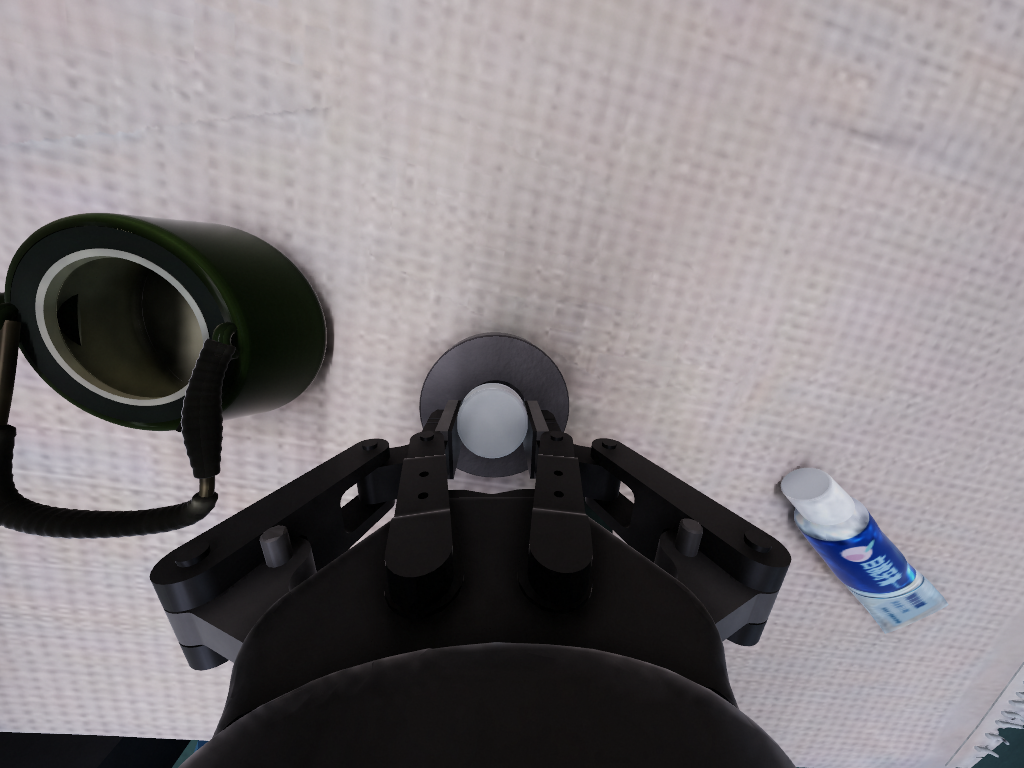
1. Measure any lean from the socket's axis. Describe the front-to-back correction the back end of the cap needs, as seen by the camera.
Leaning away from the camera
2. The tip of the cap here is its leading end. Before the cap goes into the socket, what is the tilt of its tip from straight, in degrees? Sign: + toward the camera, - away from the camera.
-11°
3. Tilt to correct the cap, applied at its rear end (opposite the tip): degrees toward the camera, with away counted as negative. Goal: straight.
-11°
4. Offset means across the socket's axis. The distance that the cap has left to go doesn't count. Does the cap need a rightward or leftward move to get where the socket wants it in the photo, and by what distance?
Rightward, 2 mm
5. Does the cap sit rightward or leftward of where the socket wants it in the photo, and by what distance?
Leftward, 2 mm
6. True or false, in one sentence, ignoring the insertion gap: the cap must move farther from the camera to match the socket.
True, it must move farther from the camera.
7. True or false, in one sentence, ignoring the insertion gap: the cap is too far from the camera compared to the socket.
False, it is not too far from the camera.
